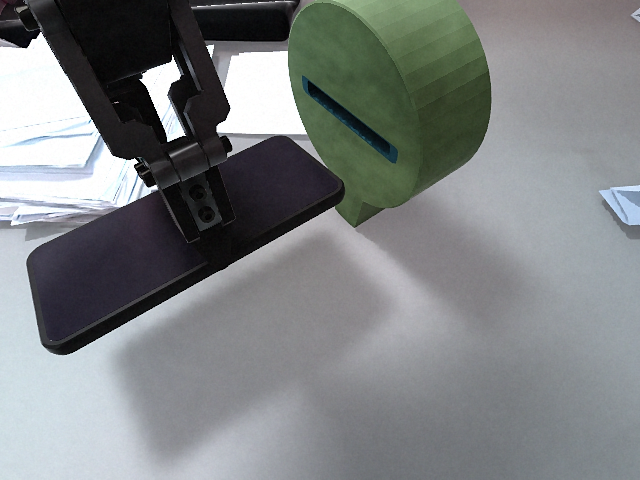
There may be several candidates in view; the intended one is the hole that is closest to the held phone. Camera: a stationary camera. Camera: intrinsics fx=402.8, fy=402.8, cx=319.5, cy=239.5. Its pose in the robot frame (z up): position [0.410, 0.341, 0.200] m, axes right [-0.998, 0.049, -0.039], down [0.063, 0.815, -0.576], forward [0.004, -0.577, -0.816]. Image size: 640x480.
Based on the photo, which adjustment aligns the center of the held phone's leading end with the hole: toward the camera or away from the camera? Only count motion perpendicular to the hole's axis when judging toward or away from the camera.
Toward
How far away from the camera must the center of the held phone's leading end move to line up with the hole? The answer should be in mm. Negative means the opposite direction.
-15.2
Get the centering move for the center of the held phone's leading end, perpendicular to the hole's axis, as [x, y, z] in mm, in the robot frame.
[-0.3, 0.4, 20.3]
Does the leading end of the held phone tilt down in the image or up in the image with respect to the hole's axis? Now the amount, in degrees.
Down, 1 degree
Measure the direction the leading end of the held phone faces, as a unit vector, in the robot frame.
[-0.85, -0.53, -0.01]
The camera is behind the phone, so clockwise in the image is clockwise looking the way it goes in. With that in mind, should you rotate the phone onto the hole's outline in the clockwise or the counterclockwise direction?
Rotate it in the clockwise direction.
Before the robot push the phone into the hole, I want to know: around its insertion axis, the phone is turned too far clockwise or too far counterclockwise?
Too far counterclockwise
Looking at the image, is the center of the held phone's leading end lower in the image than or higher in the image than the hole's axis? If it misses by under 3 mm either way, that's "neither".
Lower
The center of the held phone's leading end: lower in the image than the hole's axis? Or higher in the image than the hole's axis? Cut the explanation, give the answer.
Lower
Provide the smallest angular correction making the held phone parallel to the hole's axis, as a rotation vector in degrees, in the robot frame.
[0, 0, 2]
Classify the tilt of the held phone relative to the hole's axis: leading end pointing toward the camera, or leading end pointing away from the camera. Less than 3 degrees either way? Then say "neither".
neither
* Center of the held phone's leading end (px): (314, 161)
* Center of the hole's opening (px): (345, 116)
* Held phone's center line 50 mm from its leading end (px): (236, 201)
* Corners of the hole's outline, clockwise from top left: (307, 79), (390, 144), (388, 159), (308, 93)
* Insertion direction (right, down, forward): [0.80, -0.50, 0.32]
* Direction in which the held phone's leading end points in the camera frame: [0.82, -0.48, 0.31]
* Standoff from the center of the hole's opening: 21.3 mm
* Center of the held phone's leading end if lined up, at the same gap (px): (313, 133)
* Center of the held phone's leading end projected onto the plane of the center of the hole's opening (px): (344, 145)
